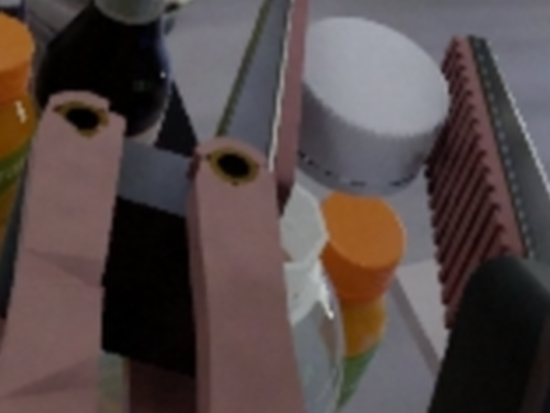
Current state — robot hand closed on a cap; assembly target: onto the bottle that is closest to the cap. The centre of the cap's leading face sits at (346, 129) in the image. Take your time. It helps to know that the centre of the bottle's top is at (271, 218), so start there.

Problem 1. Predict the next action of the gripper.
Move the cap 5.8 mm left and 5.3 mm to the far side. Then slide it straight on.
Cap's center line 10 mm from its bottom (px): (364, 90)
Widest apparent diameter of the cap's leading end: 166 px
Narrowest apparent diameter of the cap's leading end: 111 px
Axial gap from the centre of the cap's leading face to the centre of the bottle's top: 35.1 mm
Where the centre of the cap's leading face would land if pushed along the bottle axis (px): (288, 250)
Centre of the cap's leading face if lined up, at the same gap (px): (326, 98)
